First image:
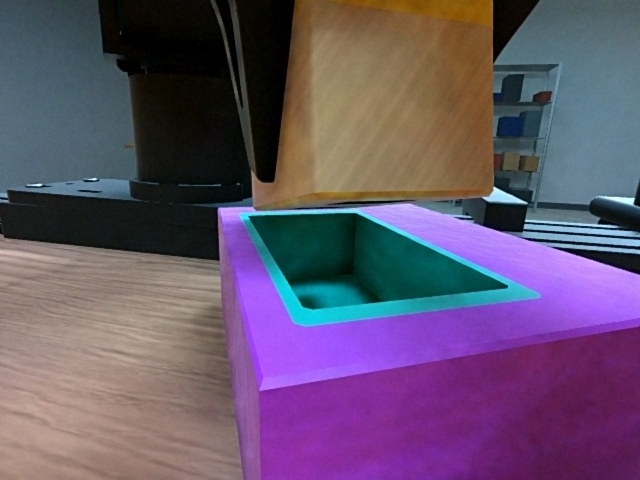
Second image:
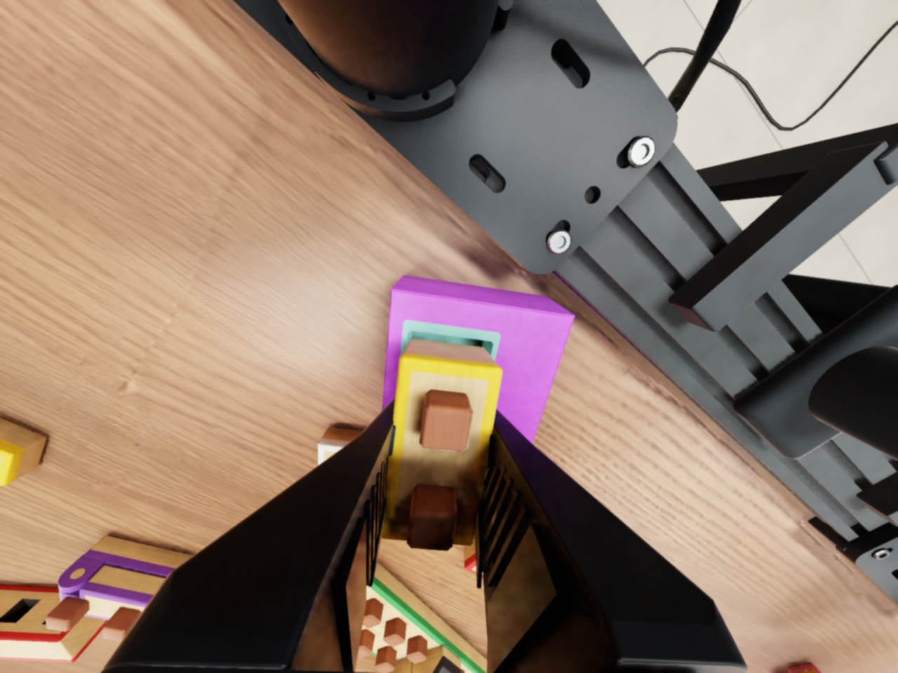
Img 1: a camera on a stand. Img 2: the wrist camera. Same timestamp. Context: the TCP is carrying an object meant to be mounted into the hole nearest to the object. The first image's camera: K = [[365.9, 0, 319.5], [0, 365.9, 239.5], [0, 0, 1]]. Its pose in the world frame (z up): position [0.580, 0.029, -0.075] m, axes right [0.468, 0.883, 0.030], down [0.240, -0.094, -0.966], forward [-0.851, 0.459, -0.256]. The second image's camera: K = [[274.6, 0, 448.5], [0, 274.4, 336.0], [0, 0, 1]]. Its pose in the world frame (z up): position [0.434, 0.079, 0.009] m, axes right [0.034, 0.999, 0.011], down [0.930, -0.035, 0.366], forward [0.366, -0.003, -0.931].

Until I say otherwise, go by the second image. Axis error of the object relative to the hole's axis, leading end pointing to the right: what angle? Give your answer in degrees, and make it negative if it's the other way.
-1.0
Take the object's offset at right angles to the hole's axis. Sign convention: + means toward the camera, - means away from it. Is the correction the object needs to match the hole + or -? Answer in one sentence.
The correction is -.
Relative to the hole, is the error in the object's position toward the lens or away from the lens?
Toward the lens
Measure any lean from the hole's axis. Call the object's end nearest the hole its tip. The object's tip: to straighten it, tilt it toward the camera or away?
Toward, by 11.8°.
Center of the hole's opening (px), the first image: (340, 240)
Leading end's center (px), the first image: (339, 206)
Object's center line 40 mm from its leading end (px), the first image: (333, 28)
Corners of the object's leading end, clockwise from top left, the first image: (252, 211), (314, 200), (498, 196), (349, 208)
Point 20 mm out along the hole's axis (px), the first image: (344, 154)
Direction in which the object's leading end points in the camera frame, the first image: [0.04, 1.00, 0.06]
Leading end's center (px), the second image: (438, 414)
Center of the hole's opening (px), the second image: (440, 404)
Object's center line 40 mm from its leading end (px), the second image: (438, 476)
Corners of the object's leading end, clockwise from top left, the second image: (410, 337), (486, 346), (464, 483), (394, 476)
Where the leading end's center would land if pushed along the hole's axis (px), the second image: (439, 402)
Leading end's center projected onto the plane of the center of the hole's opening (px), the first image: (337, 240)
